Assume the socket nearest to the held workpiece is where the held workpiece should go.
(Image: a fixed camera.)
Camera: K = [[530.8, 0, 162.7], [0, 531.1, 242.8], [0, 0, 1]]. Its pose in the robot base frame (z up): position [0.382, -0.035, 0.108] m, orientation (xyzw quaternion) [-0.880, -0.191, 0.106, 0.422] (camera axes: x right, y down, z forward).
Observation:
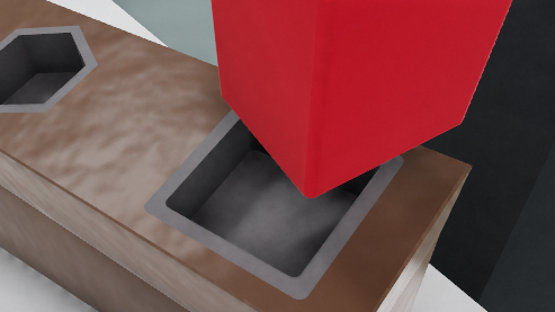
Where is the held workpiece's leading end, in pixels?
(333, 106)

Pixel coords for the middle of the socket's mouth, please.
(270, 183)

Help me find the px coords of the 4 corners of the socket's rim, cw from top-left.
(250, 107), (383, 162), (296, 280), (162, 204)

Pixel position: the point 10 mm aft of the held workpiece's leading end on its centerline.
(339, 62)

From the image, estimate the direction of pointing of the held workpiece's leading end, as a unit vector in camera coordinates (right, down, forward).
[0.18, 0.52, 0.83]

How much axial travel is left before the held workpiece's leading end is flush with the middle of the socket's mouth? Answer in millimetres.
13.8 mm

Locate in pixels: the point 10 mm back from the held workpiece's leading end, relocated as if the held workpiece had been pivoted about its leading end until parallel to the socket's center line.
(338, 62)

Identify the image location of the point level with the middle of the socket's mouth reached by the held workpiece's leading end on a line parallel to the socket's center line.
(327, 156)

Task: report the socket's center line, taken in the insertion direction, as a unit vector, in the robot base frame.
[0.00, 0.36, -0.93]

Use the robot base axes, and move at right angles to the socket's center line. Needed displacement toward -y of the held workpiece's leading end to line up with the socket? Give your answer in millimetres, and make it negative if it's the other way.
8.9

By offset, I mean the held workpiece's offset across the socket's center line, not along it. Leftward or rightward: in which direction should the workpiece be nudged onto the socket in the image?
Leftward

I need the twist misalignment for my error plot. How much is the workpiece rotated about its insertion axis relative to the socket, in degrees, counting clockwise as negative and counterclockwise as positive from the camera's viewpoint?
-25°

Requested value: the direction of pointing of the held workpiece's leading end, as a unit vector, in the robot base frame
[0.00, 0.36, -0.93]

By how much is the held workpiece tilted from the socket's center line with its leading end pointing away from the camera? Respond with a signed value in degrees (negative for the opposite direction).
0

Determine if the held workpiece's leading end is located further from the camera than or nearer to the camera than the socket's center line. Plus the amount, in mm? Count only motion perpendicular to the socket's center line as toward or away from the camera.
7.2 mm further

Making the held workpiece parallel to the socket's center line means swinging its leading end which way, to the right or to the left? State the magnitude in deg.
0°
